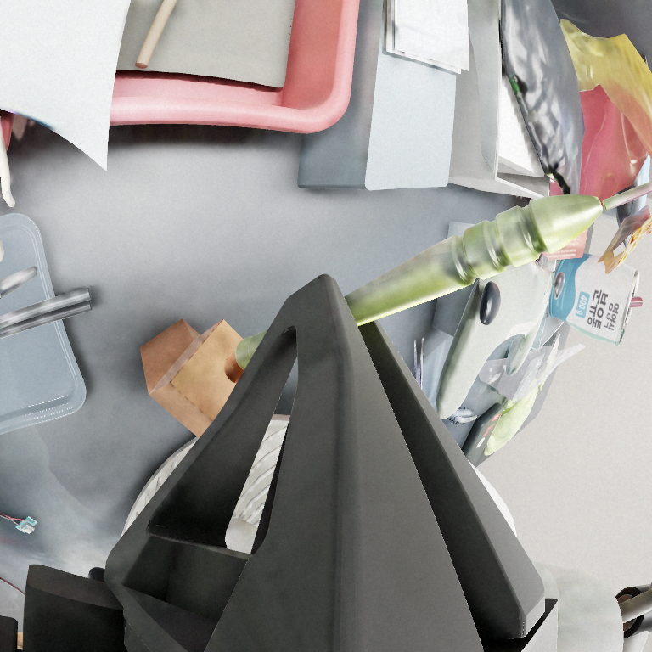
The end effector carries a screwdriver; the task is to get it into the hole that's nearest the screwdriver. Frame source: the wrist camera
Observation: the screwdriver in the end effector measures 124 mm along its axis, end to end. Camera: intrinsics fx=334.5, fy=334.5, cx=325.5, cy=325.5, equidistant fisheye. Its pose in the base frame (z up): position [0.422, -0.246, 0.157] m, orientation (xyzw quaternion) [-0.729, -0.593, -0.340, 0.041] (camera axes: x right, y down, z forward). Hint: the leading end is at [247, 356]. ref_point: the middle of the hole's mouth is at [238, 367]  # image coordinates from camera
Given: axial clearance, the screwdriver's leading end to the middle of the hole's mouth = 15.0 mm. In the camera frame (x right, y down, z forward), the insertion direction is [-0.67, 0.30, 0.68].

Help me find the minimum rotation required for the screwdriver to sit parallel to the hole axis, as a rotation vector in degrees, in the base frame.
[1, 0, 1]

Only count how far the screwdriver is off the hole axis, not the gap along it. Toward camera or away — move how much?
4.0 mm away from the camera.

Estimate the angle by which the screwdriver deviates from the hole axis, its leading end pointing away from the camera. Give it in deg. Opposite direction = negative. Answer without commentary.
-0.9
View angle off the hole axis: 30.9 deg

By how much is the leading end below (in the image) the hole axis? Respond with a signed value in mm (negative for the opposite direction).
-2.3

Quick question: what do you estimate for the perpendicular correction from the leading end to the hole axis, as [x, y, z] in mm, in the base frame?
[2.4, 3.9, -0.1]

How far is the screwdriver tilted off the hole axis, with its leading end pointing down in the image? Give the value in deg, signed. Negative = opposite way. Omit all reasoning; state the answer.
-0.4
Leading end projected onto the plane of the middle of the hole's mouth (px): [226, 365]
